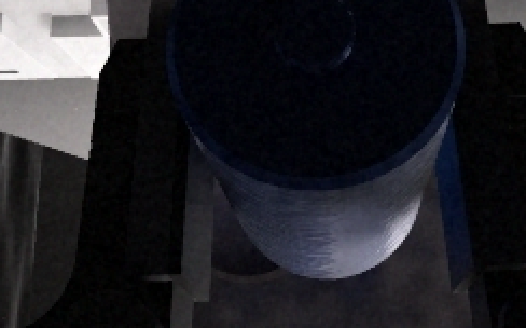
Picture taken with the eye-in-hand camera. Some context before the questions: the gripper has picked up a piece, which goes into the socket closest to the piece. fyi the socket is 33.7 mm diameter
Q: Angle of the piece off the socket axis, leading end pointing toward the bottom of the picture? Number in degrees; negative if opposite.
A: 12

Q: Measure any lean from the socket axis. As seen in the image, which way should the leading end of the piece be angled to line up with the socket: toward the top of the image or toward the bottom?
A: top

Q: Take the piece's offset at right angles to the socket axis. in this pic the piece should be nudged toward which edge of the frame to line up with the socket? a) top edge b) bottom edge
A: b

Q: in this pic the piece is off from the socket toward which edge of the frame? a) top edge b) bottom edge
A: a

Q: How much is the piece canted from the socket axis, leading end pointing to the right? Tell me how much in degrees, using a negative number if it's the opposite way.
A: 7

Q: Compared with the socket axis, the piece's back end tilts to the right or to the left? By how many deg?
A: left, 7°
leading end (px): [326, 176]
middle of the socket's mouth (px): [250, 188]
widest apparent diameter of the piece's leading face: 194 px
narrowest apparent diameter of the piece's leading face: 190 px
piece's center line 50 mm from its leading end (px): [317, 68]
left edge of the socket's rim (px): [163, 188]
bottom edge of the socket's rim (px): [248, 282]
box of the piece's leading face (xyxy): [232, 85, 421, 279]
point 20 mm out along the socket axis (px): [252, 185]

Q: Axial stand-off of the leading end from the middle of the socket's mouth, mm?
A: Hard to tell when looking along the axis: probably 18 to 35 mm. A look from the side would settle it.
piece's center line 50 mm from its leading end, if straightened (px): [375, 159]
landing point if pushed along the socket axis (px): [314, 180]
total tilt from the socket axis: 14°
